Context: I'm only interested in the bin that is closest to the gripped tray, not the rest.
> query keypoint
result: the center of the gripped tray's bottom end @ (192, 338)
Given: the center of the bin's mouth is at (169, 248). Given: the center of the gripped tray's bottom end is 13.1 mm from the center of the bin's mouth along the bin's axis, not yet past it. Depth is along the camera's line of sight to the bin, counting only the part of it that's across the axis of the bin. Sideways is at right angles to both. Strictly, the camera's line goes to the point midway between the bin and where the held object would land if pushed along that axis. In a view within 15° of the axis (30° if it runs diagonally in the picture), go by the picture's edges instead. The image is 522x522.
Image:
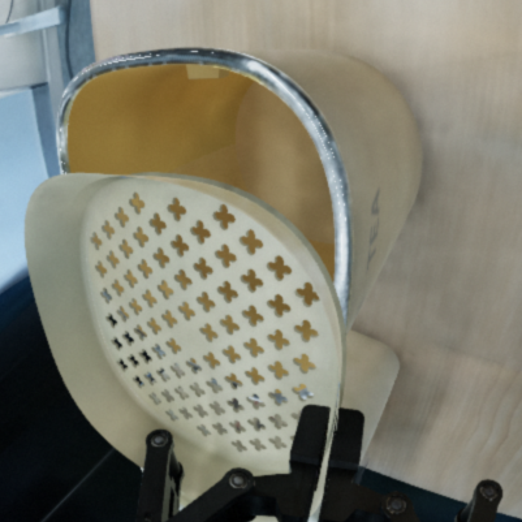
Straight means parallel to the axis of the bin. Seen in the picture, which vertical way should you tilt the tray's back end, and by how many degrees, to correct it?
Down, 4°
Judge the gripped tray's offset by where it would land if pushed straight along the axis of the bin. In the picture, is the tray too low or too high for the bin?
It's too low in the picture.
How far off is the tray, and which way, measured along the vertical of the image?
32.0 mm toward the bottom
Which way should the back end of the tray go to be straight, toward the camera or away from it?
Away from the camera, by 8°.
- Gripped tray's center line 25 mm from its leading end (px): (149, 374)
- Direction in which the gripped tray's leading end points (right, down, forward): [0.43, -0.39, 0.81]
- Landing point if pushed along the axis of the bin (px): (213, 318)
